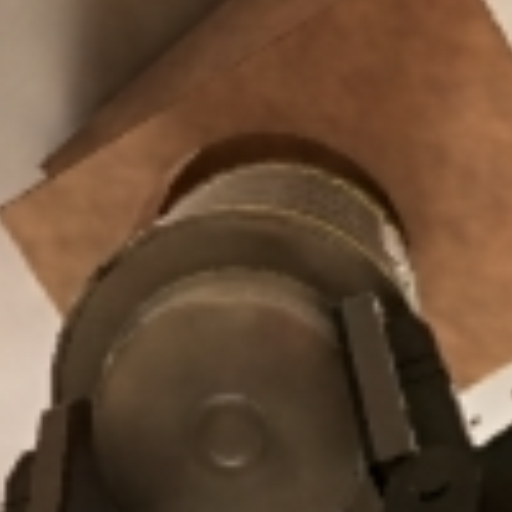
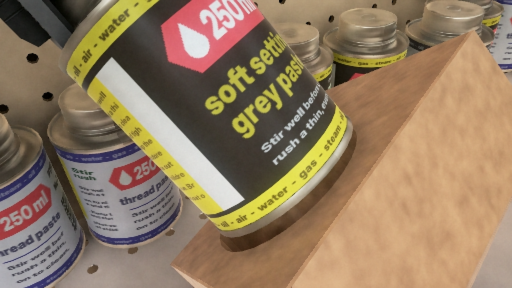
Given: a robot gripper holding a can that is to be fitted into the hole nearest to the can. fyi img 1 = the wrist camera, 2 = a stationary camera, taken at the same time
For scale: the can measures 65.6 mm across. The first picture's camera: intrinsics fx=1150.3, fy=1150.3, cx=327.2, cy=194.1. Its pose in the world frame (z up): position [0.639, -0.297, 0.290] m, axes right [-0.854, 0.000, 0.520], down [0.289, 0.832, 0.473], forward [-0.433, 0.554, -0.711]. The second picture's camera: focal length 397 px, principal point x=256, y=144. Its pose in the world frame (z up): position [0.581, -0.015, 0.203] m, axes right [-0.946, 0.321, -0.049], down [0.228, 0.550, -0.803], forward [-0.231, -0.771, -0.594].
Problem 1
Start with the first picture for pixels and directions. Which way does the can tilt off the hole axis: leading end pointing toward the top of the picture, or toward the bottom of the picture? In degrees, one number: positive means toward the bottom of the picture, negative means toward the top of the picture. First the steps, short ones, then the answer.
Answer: Leading end at x=278, y=299
50 mm back along its center line: x=258, y=354
If it were straight, that would be at x=256, y=356
The difference has a component of 1.9 px toward the top of the picture
At about 5.01 px/mm, that's 1.9 / 5.01 = 0.4 mm
Its back end leans asin(0.4 / 50) = 0° that way
Answer: 0

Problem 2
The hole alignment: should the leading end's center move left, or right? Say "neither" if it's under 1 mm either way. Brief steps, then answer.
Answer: Leading end at x=278, y=299, hole at x=268, y=276
Gap along the axis ≈ 5.3 mm
Pushed straight in, it lands at x=280, y=294
Its miss has a component of 11.7 px right
Scale that way ≈ 4.13 px/mm
Offset = 11.7 / 4.13 = 2.8 mm
Answer: Left

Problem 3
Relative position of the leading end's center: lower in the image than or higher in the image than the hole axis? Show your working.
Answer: Leading end at x=278, y=299, hole at x=268, y=276
Gap along the axis ≈ 5.3 mm
Pushed straight in, it lands at x=280, y=294
Its miss has a component of 17.6 px toward the bottom of the picture
Scale that way ≈ 4.06 px/mm
Offset = 17.6 / 4.06 = 4.3 mm
Answer: Lower
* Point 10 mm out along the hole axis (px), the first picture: x=264, y=285
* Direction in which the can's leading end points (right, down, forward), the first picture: [0.04, -0.13, 0.99]
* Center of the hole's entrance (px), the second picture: x=284, y=183
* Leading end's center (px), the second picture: x=282, y=172
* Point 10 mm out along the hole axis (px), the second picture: x=268, y=165
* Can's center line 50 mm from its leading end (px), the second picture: x=194, y=73
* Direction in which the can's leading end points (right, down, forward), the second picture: [0.65, 0.73, 0.21]
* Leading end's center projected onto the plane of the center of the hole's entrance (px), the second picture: x=291, y=182

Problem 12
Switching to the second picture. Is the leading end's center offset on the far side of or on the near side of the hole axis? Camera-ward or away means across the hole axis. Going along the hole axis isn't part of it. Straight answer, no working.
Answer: Near side

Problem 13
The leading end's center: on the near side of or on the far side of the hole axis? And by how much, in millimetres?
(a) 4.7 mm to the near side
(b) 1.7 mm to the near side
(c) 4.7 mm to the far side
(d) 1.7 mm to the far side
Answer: a
